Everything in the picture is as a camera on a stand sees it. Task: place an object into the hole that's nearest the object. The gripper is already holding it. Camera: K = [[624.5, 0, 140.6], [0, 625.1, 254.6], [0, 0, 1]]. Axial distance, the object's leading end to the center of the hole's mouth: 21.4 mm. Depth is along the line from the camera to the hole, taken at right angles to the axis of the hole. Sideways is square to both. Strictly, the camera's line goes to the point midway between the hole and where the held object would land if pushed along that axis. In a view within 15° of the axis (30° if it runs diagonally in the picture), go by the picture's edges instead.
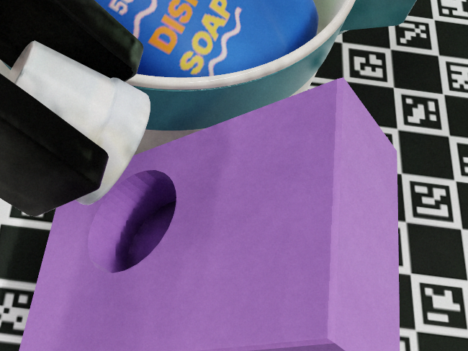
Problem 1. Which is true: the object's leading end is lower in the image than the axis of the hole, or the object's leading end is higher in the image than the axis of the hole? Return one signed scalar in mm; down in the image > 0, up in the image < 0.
-10.1
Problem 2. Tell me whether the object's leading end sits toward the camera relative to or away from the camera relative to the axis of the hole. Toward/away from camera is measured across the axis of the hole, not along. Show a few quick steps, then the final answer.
Leading end at (115, 150), hole at (129, 219)
Gap along the axis ≈ 21.4 mm
Pushed straight in, it lands at (180, 202)
Its miss has a component of 30.4 px toward the camera
Scale that way ≈ 2.71 px/mm
Offset = 30.4 / 2.71 = 11.2 mm
So: Toward
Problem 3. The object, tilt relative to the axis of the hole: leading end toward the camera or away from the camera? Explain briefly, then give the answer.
If it were straight, the object would be seen about 58° from end-on
It's seen about 73° from end-on
Its rear end leans 73 - 58 = 15° away from the camera, so its leading end points toward the camera
So: Toward
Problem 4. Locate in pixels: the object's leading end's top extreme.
(147, 94)
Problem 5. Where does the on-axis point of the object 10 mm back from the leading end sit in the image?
(72, 124)
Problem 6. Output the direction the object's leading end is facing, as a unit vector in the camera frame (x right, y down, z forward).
[0.81, 0.43, 0.40]
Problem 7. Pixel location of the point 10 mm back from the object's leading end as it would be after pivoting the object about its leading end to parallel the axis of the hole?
(79, 121)
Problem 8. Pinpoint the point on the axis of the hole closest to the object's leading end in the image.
(63, 173)
